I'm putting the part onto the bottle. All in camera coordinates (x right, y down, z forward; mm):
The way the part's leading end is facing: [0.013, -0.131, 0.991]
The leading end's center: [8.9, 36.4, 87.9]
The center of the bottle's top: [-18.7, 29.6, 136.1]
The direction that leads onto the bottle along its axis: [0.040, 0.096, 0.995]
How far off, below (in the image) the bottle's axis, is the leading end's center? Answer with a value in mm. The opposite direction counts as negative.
11.4
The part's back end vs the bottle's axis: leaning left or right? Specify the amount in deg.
Right, 1.5°
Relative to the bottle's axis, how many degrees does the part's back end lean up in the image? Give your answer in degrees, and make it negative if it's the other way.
-13.0
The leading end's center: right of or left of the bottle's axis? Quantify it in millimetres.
Right, 29.4 mm
